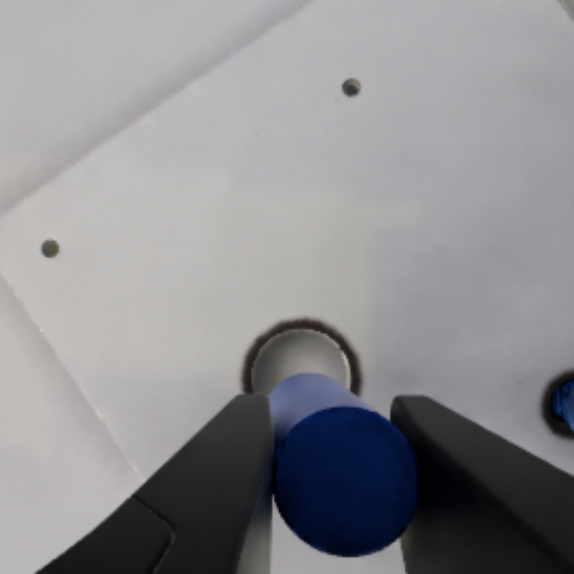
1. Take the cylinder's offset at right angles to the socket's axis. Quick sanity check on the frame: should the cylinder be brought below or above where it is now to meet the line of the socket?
Above
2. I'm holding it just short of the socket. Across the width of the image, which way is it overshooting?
To the right.
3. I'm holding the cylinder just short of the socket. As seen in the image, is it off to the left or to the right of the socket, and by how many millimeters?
To the right, 0.6 mm
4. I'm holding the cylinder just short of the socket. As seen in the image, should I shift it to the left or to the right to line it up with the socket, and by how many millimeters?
To the left, 0.6 mm
